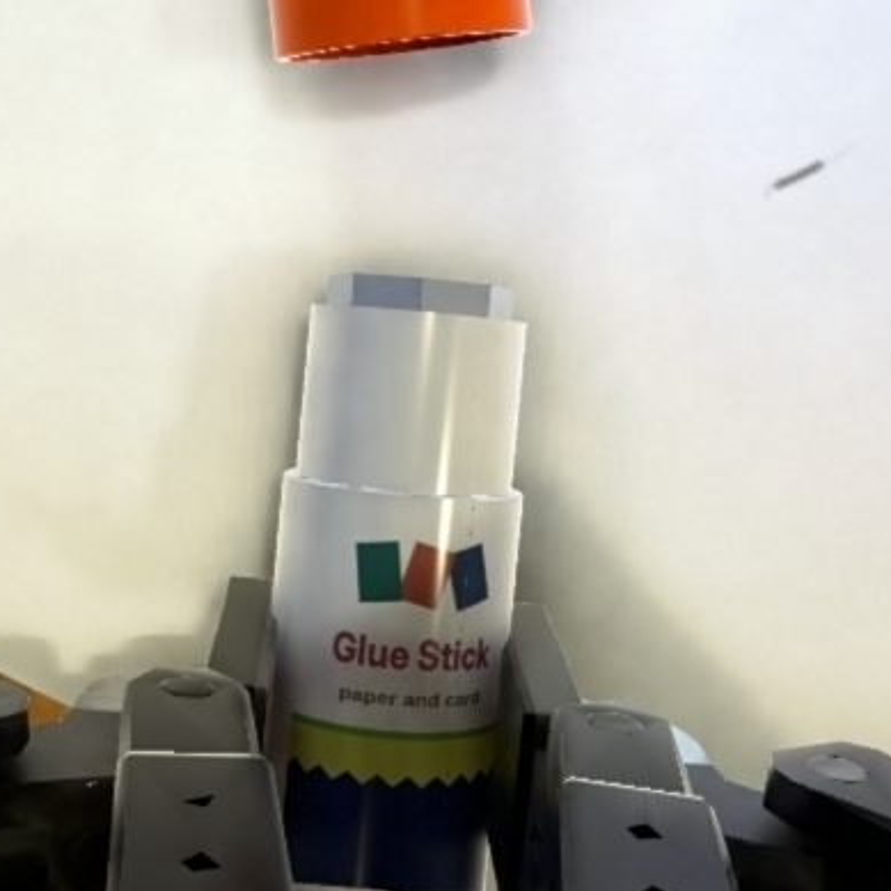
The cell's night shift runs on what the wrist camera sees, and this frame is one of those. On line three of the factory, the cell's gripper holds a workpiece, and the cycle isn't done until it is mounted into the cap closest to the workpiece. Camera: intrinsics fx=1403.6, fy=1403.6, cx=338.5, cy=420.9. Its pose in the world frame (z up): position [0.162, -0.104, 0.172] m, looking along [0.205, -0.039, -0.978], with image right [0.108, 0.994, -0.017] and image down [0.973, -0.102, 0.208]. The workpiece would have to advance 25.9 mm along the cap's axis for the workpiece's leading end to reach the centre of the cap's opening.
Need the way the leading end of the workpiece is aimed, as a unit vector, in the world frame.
[-0.97, 0.19, -0.16]

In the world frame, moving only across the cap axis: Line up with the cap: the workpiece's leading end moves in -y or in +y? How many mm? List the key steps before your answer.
Move right ≈ 0.4 mm, along [0.00, 1.00, 0.03]
Move away from the camera ≈ -1.6 mm, along [0.00, 0.03, -1.00]
y: 0.4 × 1.0 + -1.6 × 0.03 = 0.4 mm
Answer: +y, 0.4 mm

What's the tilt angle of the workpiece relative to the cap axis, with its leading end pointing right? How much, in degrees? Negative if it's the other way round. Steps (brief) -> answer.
Leading end at (421,282)
50 mm back along its center line: (381,715)
If it were straight, that would be at (460,693)
The difference has a component of 79.1 px left
At about 8.47 px/mm, that's 79.1 / 8.47 = 9.3 mm
Its back end leans asin(9.3 / 50) = 11° that way, so its leading end points right
Answer: 11

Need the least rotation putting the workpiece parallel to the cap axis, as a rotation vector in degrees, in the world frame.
[0, 9, 11]

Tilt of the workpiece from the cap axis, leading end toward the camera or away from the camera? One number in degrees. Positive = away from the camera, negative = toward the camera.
10

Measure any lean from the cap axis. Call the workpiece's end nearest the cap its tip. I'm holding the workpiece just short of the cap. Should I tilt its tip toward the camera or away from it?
Toward the camera.

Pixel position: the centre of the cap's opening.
(402,46)

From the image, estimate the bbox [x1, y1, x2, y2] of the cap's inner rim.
[286, 31, 521, 60]

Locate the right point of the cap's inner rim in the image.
(521,33)

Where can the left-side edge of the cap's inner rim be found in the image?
(285,60)

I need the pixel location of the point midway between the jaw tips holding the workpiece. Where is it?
(379,665)

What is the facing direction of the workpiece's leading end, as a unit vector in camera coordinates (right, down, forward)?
[0.09, -0.99, -0.05]

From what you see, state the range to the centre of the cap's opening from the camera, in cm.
15.8 cm

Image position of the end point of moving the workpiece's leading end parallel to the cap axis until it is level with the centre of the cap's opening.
(398,48)

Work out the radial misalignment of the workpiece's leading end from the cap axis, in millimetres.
1.6 mm
